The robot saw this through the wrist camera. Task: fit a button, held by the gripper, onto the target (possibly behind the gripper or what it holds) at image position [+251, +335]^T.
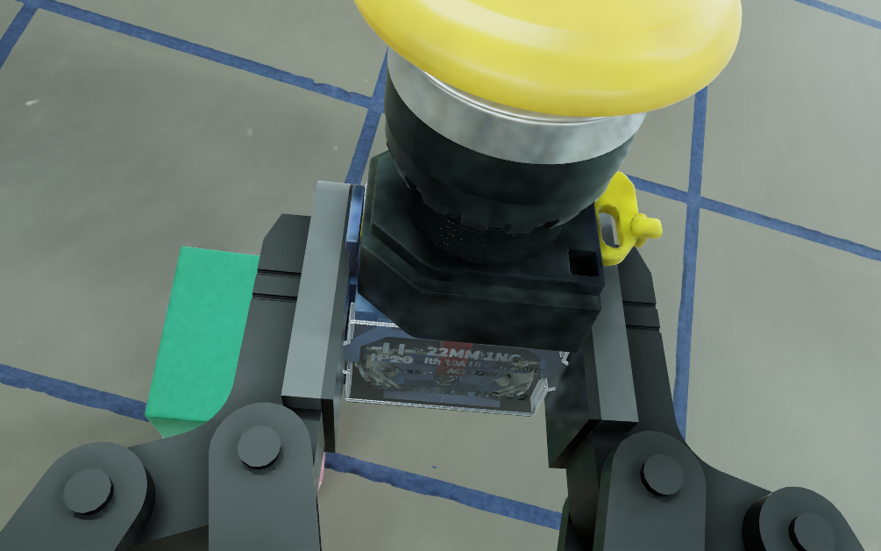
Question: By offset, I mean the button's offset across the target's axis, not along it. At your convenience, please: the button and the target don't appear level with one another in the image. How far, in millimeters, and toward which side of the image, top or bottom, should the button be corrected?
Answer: Toward the top, 22.5 mm

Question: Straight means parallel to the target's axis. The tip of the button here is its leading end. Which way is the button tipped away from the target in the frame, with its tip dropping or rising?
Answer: dropping

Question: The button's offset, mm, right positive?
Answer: 38.0 mm

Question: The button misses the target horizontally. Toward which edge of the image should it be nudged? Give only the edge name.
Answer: left

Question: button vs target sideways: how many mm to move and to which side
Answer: 38.0 mm, left

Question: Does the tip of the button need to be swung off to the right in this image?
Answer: No.

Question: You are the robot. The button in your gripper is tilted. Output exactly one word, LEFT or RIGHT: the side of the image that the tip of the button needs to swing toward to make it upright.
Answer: LEFT
